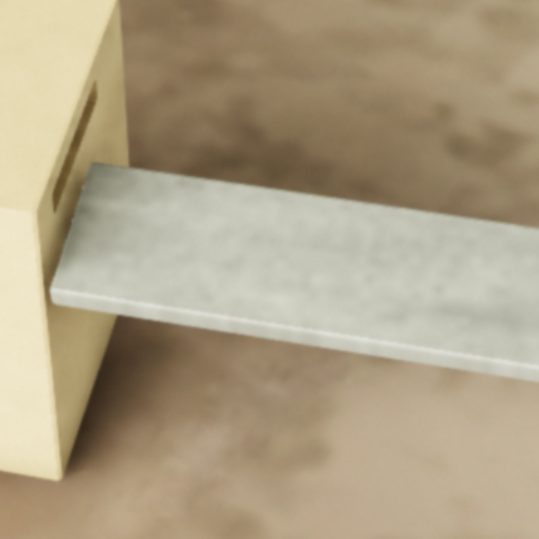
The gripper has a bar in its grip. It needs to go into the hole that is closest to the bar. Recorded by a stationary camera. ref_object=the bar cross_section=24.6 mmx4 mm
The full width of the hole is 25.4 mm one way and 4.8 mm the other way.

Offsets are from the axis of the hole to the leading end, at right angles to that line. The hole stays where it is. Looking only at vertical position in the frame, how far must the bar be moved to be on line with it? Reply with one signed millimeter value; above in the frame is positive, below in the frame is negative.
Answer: +13.1 mm

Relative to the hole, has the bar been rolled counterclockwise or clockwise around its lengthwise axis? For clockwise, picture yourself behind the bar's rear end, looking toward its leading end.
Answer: counterclockwise

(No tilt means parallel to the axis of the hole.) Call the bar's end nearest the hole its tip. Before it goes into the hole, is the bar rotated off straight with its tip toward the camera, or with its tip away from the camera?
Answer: It's rotated with its tip away from the camera.
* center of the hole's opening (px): (75, 145)
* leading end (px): (71, 231)
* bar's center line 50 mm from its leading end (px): (394, 281)
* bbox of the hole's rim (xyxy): [52, 77, 97, 215]
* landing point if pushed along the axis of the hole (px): (61, 230)
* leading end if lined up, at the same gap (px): (84, 146)
